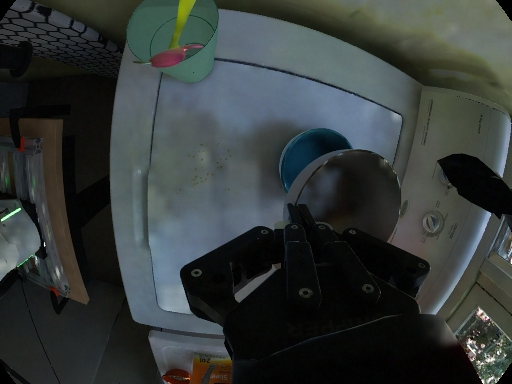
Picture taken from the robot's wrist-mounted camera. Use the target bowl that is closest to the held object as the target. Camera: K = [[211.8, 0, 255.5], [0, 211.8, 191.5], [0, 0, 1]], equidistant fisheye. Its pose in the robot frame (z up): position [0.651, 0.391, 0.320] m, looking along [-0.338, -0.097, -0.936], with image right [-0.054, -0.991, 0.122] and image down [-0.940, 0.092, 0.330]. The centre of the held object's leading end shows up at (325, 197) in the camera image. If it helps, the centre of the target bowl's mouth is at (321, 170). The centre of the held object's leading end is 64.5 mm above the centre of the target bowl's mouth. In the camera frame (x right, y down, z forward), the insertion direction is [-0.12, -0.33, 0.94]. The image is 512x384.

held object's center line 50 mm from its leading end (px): (348, 213)
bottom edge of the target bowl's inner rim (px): (317, 207)
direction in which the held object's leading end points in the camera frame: [-0.12, -0.27, 0.96]
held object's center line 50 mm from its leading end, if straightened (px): (347, 216)
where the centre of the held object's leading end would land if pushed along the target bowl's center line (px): (306, 180)
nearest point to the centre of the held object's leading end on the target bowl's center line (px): (344, 184)

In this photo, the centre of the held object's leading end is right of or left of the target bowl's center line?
left

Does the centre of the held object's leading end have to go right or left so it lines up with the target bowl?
right

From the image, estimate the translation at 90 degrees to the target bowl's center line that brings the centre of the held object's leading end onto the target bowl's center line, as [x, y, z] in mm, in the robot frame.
[12.8, -23.1, 0.0]

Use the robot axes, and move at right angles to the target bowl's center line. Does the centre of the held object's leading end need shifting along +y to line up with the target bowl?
no

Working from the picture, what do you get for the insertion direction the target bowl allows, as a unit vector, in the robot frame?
[0.00, 0.00, -1.00]

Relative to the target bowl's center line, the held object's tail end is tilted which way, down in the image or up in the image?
up

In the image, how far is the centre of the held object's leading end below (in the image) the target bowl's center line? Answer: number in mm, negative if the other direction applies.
14

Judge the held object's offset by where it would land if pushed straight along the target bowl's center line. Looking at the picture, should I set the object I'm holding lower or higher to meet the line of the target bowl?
higher
